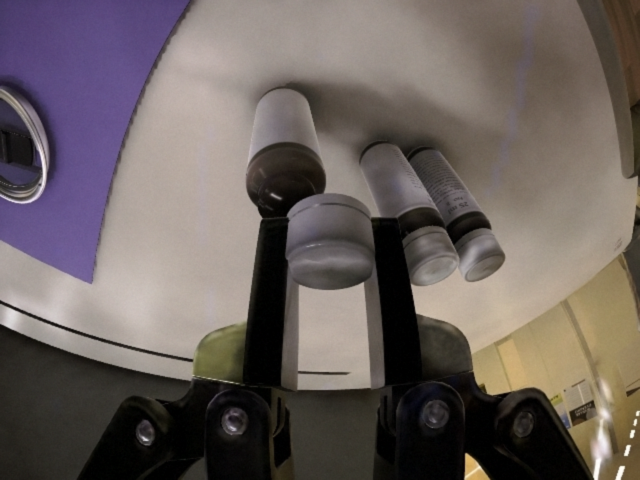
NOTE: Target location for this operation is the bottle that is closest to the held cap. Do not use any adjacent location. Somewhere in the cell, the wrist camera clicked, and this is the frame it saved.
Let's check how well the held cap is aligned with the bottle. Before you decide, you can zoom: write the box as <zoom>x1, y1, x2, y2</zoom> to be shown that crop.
<zoom>240, 100, 470, 330</zoom>
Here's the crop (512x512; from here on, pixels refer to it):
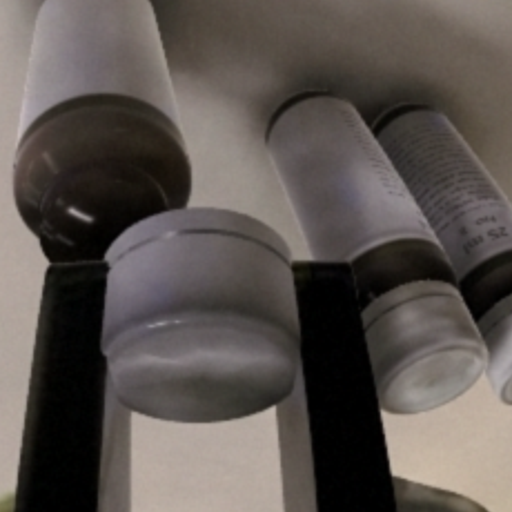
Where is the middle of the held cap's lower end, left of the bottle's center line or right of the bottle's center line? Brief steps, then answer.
Leading end at (198,274), bottle at (105,237)
Gap along the axis ≈ 8.6 mm
Pushed straight on, it lands at (188,224)
Its miss has a component of 84.1 px right
Scale that way ≈ 8.28 px/mm
Offset = 84.1 / 8.28 = 10.2 mm
Answer: Right
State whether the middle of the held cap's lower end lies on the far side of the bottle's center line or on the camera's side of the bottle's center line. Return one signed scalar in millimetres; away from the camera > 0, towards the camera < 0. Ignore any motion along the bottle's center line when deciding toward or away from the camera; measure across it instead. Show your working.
Leading end at (198,274), bottle at (105,237)
Gap along the axis ≈ 8.6 mm
Pushed straight on, it lands at (188,224)
Its miss has a component of 3.0 px towards the camera
Scale that way ≈ 6.14 px/mm
Offset = 3.0 / 6.14 = 0.5 mm
Answer: -0.5
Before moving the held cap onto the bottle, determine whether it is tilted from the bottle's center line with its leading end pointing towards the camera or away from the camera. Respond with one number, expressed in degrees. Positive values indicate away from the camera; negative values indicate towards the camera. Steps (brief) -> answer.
If it were straight, the held cap would be seen about 47° from end-on
It's seen about 50° from end-on
Its rear end leans 50 - 47 = 3° away from the camera, so its leading end points towards the camera
Answer: -3
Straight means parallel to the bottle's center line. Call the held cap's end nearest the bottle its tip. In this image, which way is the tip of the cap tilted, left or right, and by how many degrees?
Right, 7 degrees
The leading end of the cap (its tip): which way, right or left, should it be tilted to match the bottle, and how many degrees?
Left, 7°
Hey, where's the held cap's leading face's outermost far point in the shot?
(201,330)
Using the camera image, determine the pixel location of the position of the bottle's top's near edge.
(95,185)
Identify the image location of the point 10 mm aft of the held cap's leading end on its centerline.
(200,350)
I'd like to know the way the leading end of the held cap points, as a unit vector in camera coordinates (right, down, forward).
[-0.01, -0.80, 0.60]
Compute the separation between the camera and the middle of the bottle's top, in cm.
7.6 cm
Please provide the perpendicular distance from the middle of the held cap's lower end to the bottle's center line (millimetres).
10.2 mm
